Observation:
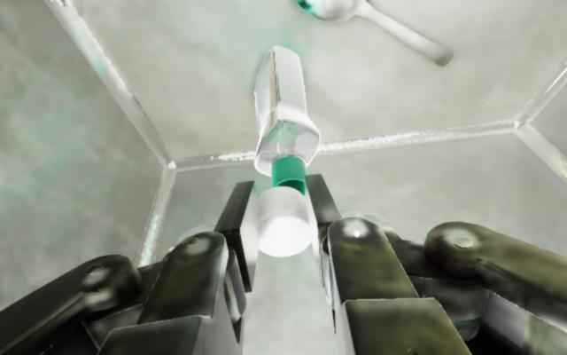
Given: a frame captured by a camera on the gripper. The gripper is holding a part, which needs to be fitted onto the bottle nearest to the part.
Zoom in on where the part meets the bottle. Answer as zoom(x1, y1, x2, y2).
zoom(210, 120, 360, 270)
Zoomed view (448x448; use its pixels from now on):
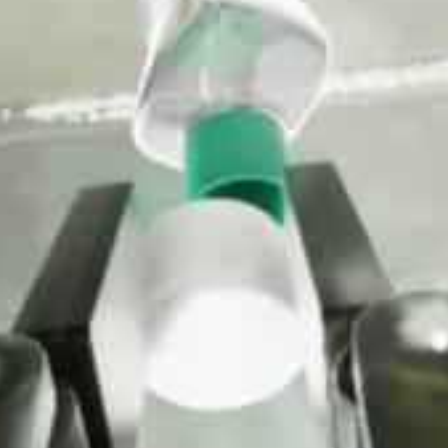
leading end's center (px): (211, 261)
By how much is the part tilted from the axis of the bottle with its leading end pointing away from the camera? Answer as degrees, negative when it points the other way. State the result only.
17.1
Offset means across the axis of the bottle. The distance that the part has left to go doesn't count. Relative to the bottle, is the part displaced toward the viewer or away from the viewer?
Toward the viewer
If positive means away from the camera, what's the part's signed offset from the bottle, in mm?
-12.9 mm
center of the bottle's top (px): (243, 210)
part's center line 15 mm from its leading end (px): (220, 336)
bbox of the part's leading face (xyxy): [133, 198, 288, 317]
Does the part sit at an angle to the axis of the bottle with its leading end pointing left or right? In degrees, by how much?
left, 1.5°
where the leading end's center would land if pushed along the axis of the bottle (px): (202, 169)
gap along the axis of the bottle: 17.7 mm
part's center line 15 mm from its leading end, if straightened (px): (220, 355)
